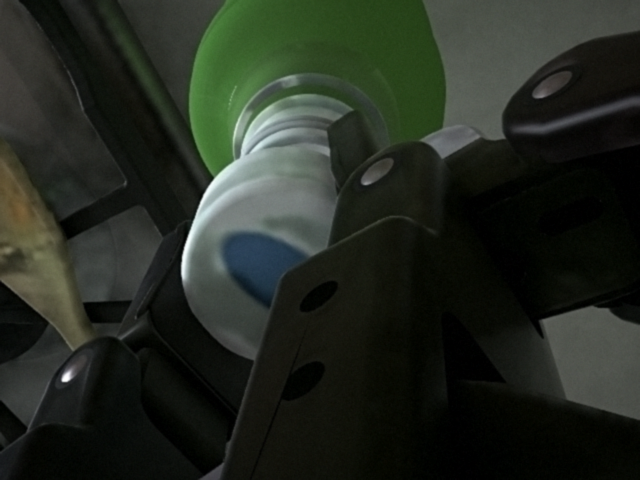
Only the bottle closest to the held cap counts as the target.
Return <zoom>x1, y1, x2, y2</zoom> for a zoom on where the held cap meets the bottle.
<zoom>150, 20, 470, 340</zoom>
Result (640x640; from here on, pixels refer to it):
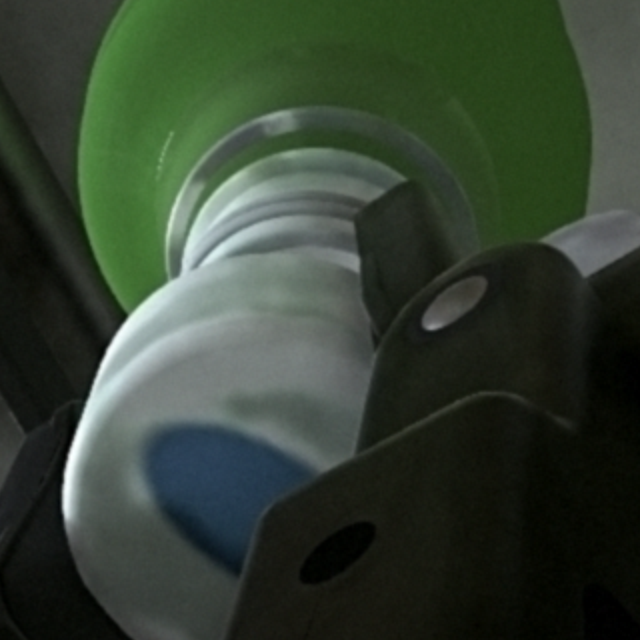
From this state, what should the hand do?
Tilt the held cap's rear end 6° away from the camera, pivoting on its leading end. Move the held cap 2.2 mm right and 1.1 mm away from the camera. Then guide it straight on.
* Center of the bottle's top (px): (309,360)
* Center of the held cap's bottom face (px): (274,429)
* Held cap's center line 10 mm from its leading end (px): (270,479)
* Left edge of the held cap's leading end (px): (91,407)
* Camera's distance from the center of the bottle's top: 13.2 cm
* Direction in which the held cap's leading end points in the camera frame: [-0.01, -0.39, 0.92]
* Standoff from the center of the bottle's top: 16.7 mm
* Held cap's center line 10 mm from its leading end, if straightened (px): (265,490)
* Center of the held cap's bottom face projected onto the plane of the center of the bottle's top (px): (287,346)
